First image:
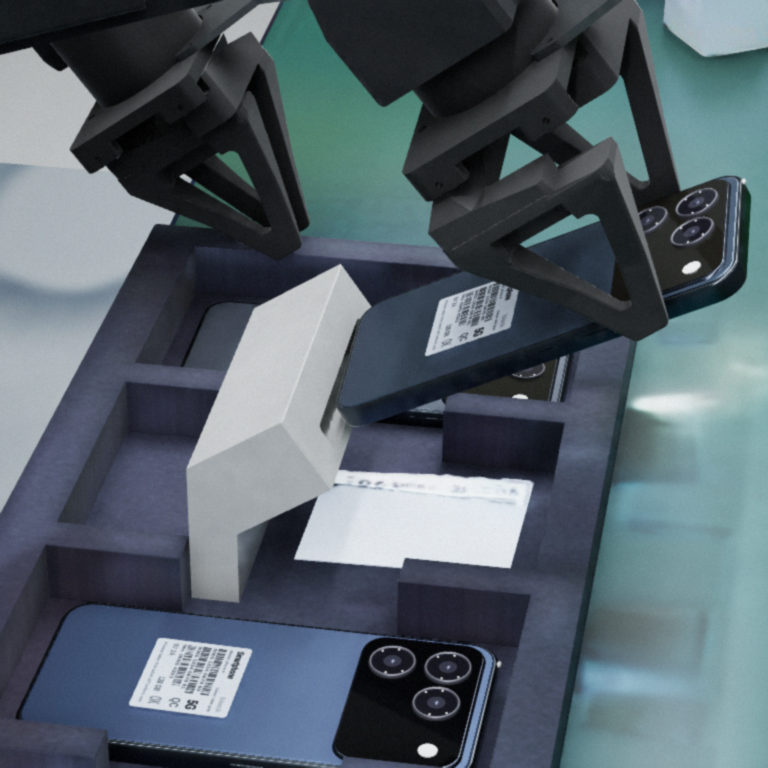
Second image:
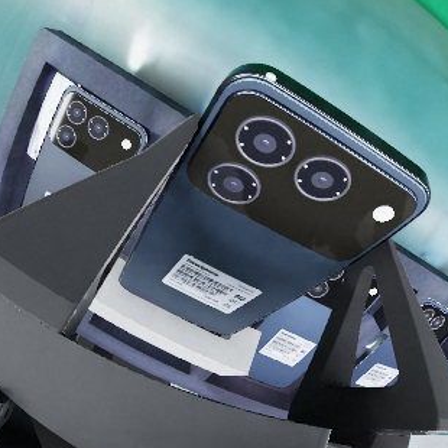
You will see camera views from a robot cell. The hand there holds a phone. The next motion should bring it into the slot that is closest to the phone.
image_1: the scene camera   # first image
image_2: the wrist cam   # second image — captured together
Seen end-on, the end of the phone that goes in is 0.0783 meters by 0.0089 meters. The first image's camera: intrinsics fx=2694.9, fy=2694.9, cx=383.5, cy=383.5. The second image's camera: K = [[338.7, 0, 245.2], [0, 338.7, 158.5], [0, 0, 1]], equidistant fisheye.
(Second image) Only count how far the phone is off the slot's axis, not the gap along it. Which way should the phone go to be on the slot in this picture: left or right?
right
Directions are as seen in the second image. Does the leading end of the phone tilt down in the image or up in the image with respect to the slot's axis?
down
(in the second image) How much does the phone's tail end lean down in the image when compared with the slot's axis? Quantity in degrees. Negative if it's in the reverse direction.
-7
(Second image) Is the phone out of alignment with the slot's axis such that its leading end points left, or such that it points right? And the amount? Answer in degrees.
left, 1°
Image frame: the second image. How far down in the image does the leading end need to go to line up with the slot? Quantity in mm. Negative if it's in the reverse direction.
-2
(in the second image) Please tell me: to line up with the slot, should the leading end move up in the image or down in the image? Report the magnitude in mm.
up, 2 mm
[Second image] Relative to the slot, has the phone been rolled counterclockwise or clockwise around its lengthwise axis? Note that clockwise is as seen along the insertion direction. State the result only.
counterclockwise
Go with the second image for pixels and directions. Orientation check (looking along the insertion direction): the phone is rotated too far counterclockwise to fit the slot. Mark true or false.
True
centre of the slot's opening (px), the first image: (347, 381)
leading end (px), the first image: (350, 369)
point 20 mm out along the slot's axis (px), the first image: (390, 360)
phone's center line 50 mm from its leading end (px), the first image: (468, 325)
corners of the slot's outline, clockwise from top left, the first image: (357, 316), (374, 339), (336, 451), (318, 427)
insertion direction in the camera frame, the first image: [-0.82, 0.40, 0.41]
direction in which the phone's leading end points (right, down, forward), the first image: [-0.88, 0.32, 0.35]
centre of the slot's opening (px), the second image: (177, 307)
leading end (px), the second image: (174, 309)
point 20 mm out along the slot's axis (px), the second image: (187, 301)
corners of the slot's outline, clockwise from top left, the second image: (125, 267), (235, 326), (229, 341), (116, 282)
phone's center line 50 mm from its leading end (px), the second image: (204, 281)
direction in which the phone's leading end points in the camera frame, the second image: [-0.46, 0.63, 0.62]
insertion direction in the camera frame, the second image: [-0.45, 0.55, 0.70]
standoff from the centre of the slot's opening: 3 mm
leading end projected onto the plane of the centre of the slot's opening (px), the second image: (173, 309)
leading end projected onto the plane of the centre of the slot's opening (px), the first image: (343, 373)
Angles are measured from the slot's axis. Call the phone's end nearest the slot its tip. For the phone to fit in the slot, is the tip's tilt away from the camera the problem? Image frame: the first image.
No
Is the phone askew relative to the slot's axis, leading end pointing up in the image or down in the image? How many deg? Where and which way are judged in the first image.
up, 5°
